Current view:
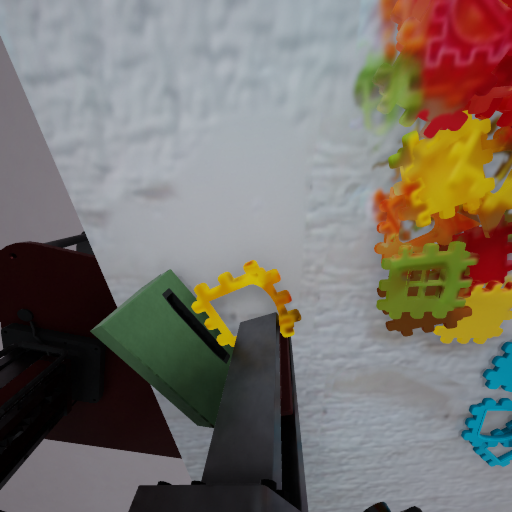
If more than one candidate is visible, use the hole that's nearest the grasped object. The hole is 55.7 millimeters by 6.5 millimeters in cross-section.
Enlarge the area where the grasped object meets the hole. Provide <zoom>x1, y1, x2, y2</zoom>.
<zoom>90, 200, 320, 430</zoom>
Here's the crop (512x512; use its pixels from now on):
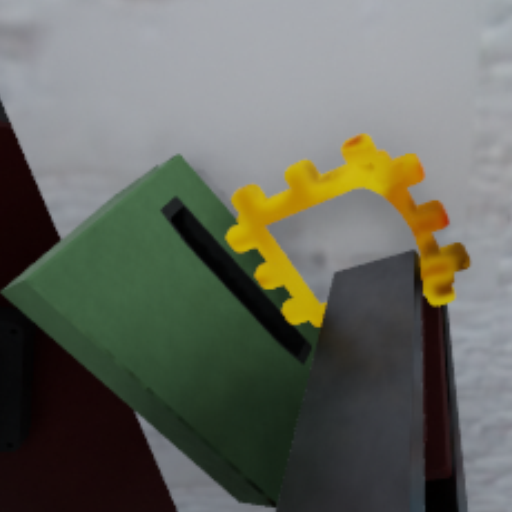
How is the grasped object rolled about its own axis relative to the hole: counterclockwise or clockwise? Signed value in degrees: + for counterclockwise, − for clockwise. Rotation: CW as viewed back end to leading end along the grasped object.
2
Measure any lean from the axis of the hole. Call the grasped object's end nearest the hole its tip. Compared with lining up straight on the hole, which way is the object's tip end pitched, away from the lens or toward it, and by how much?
Toward the lens, 18°
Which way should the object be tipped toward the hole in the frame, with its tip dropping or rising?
rising
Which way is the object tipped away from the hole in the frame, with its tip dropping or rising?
dropping
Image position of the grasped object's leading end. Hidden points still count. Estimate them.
(259, 280)
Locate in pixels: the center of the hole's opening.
(241, 286)
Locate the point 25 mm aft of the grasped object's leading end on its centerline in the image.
(340, 249)
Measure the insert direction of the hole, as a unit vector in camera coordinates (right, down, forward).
[-0.77, 0.36, 0.53]
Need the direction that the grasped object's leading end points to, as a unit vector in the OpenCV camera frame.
[-0.89, 0.40, 0.23]
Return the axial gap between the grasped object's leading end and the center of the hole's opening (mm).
8.5
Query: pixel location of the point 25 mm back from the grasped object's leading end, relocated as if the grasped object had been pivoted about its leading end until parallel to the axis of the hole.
(325, 261)
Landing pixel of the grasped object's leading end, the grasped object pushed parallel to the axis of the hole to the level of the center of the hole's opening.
(240, 285)
